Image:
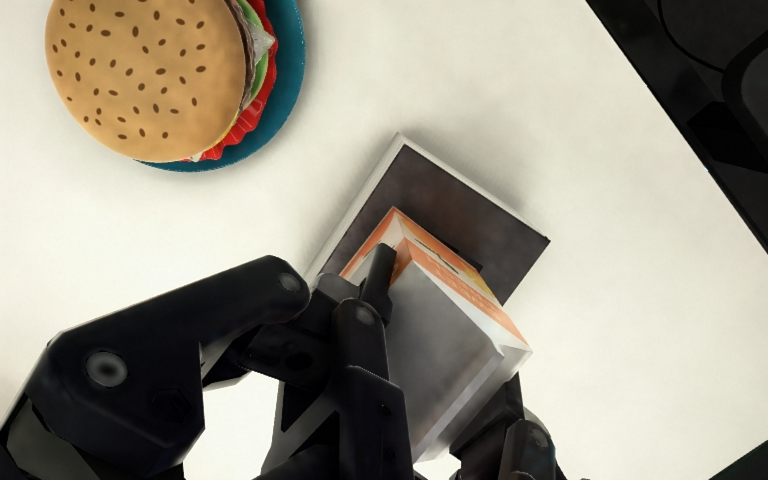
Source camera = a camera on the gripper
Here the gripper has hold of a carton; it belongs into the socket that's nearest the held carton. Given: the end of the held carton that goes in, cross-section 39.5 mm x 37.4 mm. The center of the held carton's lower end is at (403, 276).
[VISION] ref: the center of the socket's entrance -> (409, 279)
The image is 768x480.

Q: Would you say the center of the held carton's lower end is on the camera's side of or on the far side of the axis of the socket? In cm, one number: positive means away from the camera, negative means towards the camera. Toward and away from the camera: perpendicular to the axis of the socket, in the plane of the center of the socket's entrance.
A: -0.33
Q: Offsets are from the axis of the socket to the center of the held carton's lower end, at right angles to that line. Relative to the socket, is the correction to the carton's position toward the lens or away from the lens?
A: Away from the lens
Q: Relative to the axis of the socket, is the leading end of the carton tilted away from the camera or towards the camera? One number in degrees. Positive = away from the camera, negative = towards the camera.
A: +2
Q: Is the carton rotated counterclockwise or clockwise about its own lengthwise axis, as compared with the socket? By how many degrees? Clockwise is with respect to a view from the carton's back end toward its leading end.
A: 5 deg clockwise
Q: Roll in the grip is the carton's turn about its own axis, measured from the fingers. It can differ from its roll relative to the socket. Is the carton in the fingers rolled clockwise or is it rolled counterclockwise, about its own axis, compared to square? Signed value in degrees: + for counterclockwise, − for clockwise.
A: -1
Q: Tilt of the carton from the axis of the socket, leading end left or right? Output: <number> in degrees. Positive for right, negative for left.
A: -2
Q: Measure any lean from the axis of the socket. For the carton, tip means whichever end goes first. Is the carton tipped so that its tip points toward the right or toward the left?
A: Its tip points toward the left.
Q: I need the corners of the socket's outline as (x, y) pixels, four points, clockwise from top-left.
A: (393, 208), (484, 266), (425, 347), (335, 293)
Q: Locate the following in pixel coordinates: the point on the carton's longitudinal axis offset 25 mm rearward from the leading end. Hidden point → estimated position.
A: (410, 297)
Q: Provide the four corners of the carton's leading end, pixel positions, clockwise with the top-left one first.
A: (393, 205), (476, 269), (414, 344), (331, 284)
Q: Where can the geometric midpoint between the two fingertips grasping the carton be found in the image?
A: (428, 309)
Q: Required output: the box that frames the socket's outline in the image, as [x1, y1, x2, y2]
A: [335, 208, 484, 347]
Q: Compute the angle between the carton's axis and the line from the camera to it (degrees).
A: 17
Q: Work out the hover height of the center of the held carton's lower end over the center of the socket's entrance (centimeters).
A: 0.45
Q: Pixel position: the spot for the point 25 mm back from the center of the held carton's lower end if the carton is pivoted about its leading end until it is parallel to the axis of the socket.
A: (408, 300)
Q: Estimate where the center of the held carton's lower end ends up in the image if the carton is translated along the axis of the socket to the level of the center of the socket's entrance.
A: (403, 273)
